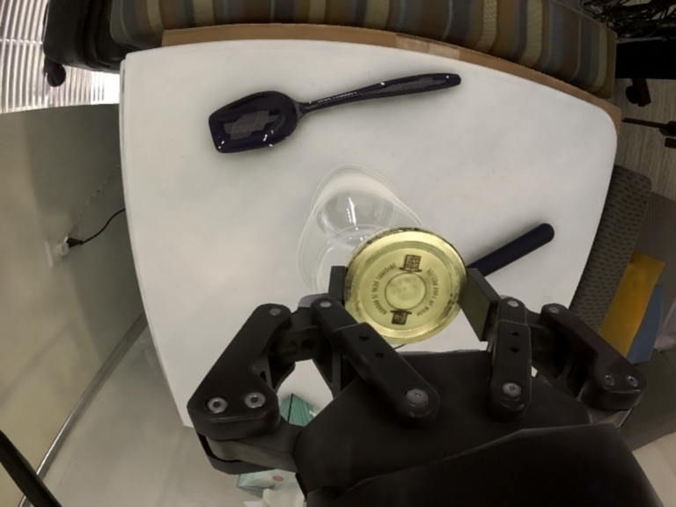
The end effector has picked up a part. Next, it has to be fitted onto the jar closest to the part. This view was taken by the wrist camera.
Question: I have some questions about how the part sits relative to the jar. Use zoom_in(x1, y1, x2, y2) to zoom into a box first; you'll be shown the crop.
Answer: zoom_in(240, 130, 560, 450)
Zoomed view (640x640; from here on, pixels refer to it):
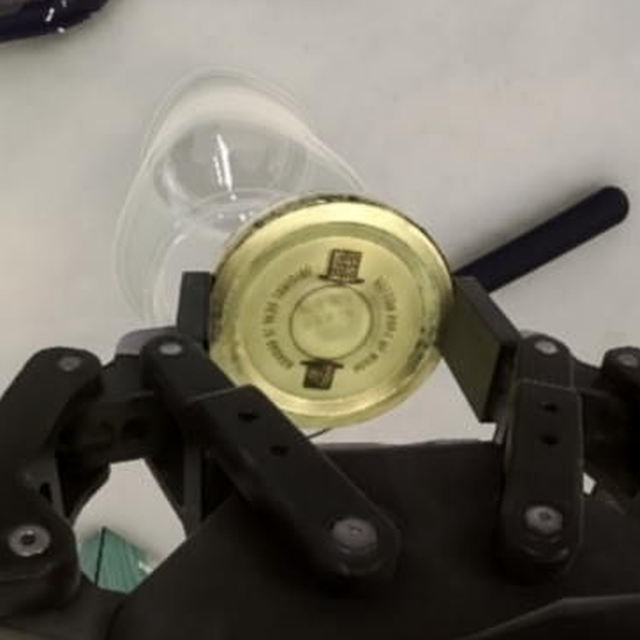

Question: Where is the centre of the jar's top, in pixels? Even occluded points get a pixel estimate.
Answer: [252, 310]

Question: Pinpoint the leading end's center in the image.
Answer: [326, 306]

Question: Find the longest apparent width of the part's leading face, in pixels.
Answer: 244

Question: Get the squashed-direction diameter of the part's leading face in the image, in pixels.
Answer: 217

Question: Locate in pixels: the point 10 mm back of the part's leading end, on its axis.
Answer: [332, 324]

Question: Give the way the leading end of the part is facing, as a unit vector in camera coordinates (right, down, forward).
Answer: [0.03, -0.36, 0.93]

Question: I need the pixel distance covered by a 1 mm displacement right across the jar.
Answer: 3.6

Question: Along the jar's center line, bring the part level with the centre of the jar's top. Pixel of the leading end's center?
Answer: [322, 295]

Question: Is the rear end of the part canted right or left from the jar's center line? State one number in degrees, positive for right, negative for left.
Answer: -1

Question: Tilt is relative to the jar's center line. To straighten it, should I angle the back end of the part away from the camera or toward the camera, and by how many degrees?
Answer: Away from the camera, 3 degrees

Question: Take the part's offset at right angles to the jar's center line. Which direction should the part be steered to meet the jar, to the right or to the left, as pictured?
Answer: It should be steered to the left.
